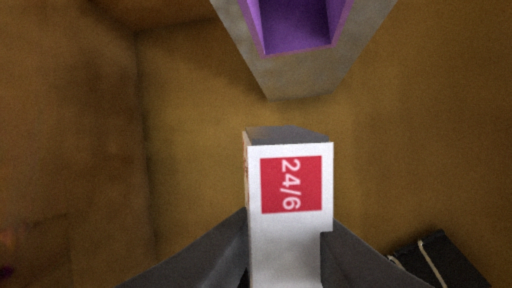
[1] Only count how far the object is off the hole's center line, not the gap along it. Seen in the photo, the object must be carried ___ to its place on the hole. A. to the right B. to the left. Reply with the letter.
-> A
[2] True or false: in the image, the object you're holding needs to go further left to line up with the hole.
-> False
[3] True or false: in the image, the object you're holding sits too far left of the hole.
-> True
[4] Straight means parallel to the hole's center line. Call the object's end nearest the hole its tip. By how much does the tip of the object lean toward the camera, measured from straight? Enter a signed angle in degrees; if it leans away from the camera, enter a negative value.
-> 8°
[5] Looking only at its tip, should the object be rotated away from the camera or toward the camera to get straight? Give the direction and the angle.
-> Away from the camera, 8°
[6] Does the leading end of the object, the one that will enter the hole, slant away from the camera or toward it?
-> toward
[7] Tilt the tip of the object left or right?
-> Left
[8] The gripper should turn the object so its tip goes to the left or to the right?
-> So the tip goes to the left.
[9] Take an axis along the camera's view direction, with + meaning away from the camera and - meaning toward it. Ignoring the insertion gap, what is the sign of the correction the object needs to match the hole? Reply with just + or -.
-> -
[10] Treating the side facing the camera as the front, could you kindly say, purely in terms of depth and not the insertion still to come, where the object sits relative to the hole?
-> Behind it
